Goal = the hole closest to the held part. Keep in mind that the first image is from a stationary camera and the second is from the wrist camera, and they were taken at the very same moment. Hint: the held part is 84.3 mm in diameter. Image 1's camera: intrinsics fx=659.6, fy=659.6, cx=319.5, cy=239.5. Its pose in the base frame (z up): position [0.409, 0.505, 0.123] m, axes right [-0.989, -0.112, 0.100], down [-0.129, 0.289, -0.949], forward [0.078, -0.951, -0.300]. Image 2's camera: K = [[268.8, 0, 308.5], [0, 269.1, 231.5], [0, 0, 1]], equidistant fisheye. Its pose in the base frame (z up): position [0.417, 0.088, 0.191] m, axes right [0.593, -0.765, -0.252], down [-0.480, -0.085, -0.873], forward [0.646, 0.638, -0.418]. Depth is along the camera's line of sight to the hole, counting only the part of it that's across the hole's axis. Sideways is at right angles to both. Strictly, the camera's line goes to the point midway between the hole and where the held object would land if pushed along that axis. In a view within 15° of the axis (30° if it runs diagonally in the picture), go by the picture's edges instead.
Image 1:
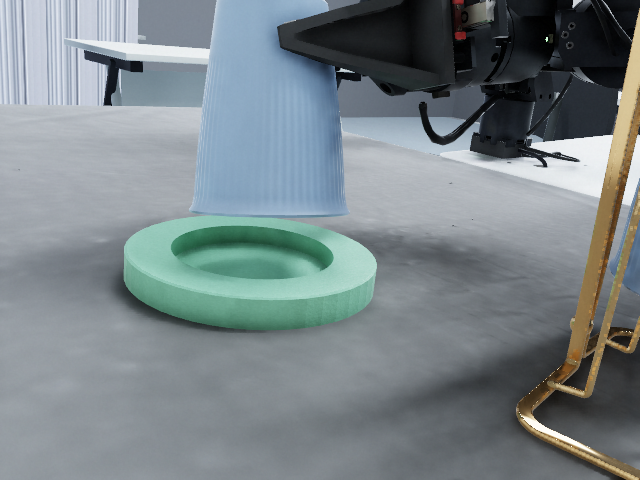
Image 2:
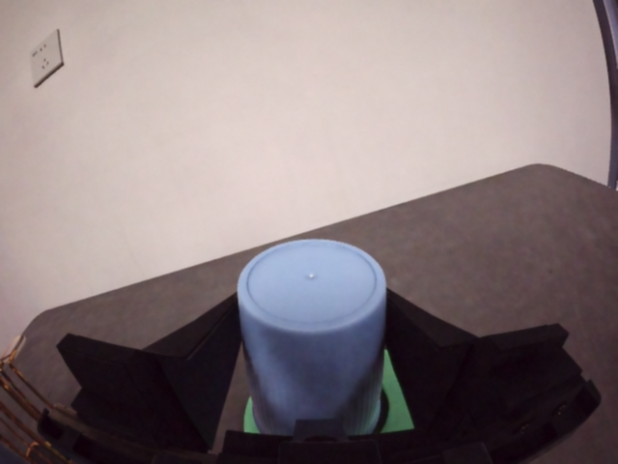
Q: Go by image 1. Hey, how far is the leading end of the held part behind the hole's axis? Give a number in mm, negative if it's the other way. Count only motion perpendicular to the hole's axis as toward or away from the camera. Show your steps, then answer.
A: Image 1: leading end at (270, 213), hole at (253, 249)
Image 2: leading end at (316, 402), hole at (328, 407)
Let g be the gap along the axis, d the offset away from image 1's camera, and s the offset to the right in image 1
s ≈ 7.4 mm
In image 1 it looks 19.8 mm out along the axis: 0.95 g + 0.32 d = 19.8
In image 2 it looks 6.4 mm out along the axis: 0.48 g - 0.64 d - 0.6 s = 6.4
Solving: g = 21.2 mm, d = -1.0 mm
=> -1.0
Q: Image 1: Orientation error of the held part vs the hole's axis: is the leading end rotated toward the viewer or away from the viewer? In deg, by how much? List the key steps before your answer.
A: If it were straight, the held part would be seen about 74° from end-on
It's seen about 86° from end-on
Its rear end leans 86 - 74 = 12° away from the viewer, so its leading end points toward the viewer
=> toward, 12°
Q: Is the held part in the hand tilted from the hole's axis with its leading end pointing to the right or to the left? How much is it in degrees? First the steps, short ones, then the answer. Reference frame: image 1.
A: Leading end at (270, 213)
50 mm back along its center line: (270, 117)
If it were straight, that would be at (277, 118)
The difference has a component of 6.9 px to the left
At about 1.95 px/mm, that's 6.9 / 1.95 = 3.5 mm
Its rear end leans asin(3.5 / 50) = 4° that way, so its leading end points to the right
=> right, 4°
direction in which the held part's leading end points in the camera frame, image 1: [-0.01, 0.99, 0.10]
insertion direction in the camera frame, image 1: [-0.10, 0.95, 0.30]
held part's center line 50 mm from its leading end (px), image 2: (314, 361)
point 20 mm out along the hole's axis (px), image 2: (322, 394)
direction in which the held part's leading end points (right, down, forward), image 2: [0.04, 0.89, 0.46]
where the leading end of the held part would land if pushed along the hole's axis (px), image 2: (323, 414)
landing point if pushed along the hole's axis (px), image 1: (267, 251)
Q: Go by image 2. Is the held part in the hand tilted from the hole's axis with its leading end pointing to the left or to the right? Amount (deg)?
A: left, 11°
